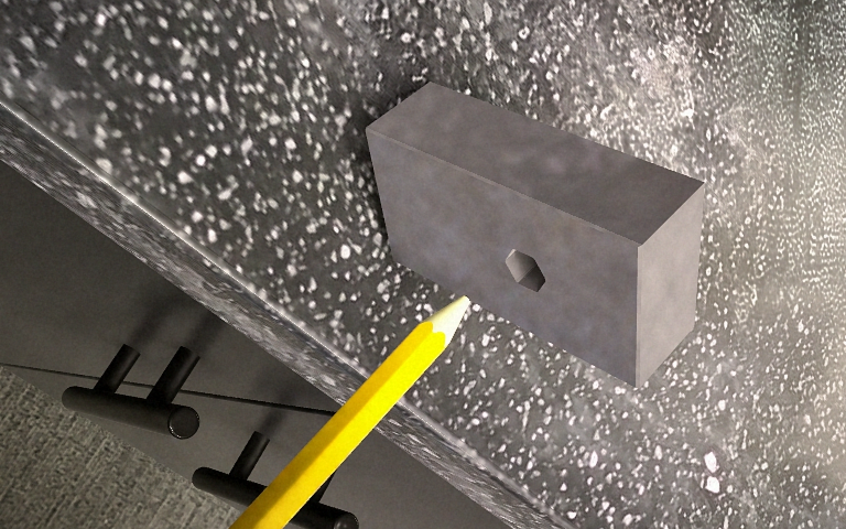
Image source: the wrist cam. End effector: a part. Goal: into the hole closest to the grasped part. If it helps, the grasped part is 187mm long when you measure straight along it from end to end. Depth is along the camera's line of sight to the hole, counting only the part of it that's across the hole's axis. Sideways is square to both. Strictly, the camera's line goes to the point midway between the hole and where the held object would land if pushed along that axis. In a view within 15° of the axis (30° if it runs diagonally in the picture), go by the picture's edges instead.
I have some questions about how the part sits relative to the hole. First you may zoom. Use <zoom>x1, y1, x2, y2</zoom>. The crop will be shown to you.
<zoom>360, 190, 600, 430</zoom>
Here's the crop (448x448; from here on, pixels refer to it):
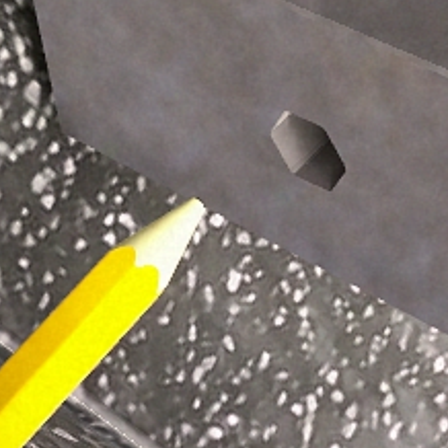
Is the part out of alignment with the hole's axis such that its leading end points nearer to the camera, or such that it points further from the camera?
nearer
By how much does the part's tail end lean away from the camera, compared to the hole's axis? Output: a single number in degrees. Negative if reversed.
8
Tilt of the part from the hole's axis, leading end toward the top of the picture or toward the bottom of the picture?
up
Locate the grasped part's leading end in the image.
(200, 201)
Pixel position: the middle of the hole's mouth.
(307, 151)
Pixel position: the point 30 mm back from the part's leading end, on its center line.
(14, 404)
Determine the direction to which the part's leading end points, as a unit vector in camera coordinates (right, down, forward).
[0.64, -0.67, 0.37]
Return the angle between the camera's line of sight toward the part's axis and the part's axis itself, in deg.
68°
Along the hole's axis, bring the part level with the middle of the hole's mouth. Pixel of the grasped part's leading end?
(285, 124)
